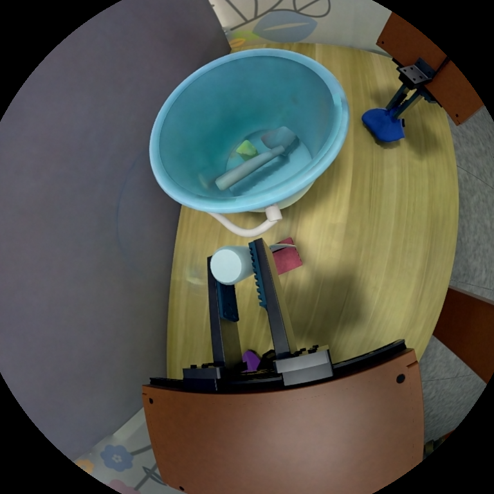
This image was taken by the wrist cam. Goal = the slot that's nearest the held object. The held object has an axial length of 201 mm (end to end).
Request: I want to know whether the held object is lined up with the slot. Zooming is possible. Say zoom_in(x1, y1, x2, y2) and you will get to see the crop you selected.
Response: zoom_in(220, 200, 320, 300)
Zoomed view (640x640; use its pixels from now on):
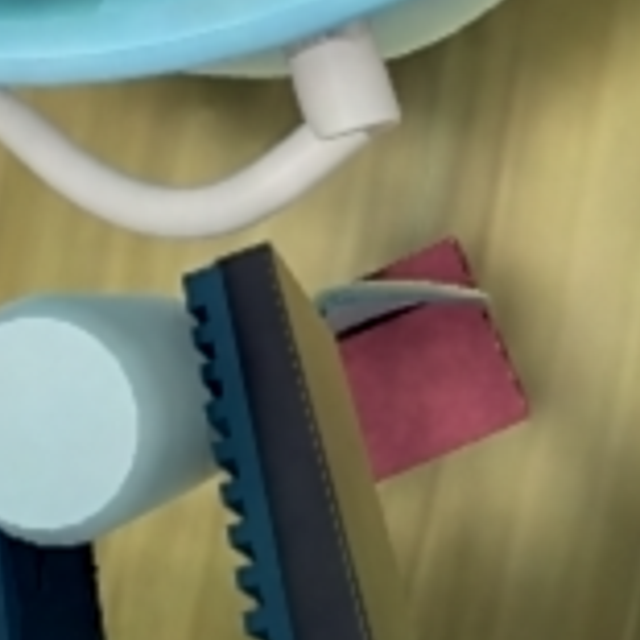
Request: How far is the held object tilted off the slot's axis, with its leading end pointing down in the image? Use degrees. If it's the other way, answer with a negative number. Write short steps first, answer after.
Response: Leading end at [348, 324]
50 mm back along its center line: [312, 327]
If it were straight, that would be at [312, 336]
The difference has a component of 9.1 px up in the image
At about 4.91 px/mm, that's 9.1 / 4.91 = 1.9 mm
Its tail end leans asin(1.9 / 50) = 2° that way, so its leading end points down in the image
Answer: 2
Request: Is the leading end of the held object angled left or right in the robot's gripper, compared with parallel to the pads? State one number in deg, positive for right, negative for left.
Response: 0
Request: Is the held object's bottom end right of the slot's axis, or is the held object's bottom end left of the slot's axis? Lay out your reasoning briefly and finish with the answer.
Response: Leading end at [348, 324], slot at [341, 326]
Gap along the axis ≈ 0.2 mm
Pushed straight in, it lands at [348, 324]
Its miss has a component of 6.5 px right
Scale that way ≈ 4.05 px/mm
Offset = 6.5 / 4.05 = 1.6 mm
Answer: Right
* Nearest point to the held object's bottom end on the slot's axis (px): [341, 326]
